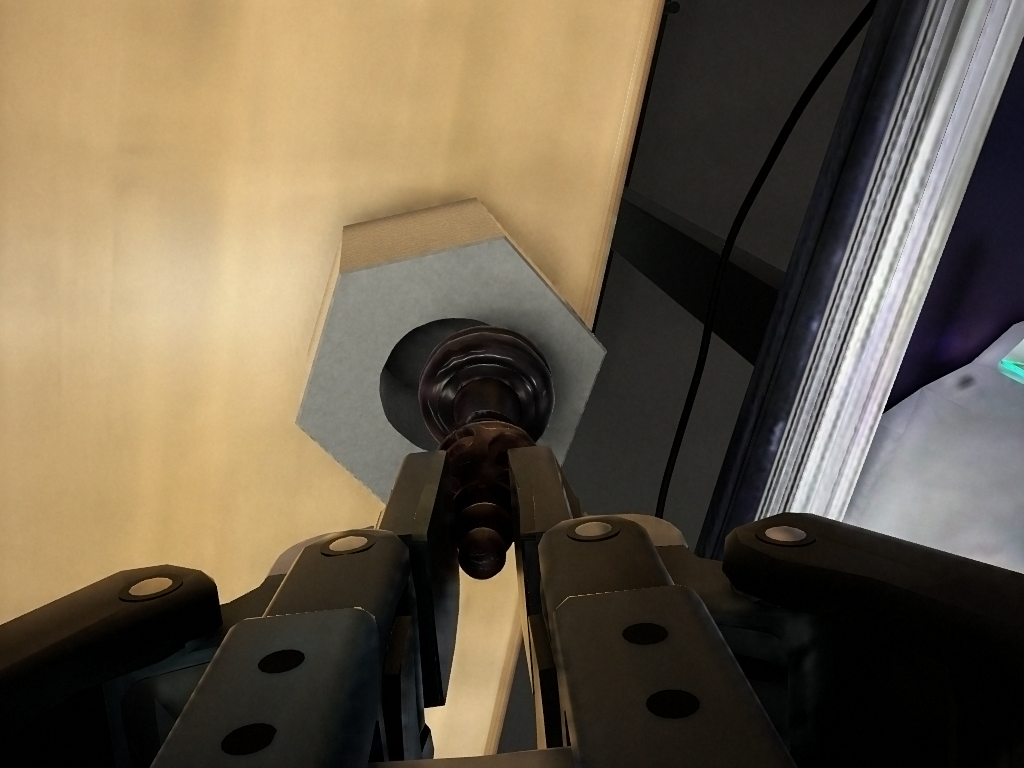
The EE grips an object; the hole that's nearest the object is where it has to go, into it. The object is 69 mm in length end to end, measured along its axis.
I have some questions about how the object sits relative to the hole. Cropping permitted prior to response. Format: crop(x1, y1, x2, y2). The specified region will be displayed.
crop(250, 220, 650, 620)
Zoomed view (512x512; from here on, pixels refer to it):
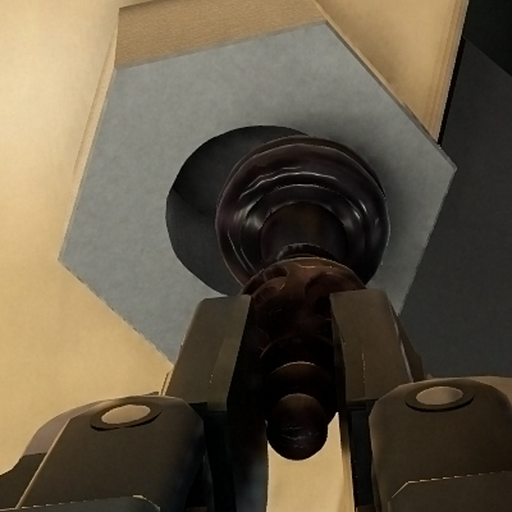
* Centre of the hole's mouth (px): (260, 214)
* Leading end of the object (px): (303, 212)
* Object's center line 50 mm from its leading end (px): (300, 360)
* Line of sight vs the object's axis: 22°
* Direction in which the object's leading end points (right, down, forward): [-0.02, -0.37, 0.93]
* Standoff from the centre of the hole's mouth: 3.3 mm
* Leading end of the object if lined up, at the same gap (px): (262, 221)
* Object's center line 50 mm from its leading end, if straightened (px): (354, 351)
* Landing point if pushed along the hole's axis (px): (300, 206)

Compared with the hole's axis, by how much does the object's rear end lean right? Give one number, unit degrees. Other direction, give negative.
-8

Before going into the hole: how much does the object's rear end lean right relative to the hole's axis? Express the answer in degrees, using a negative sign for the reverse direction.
-8
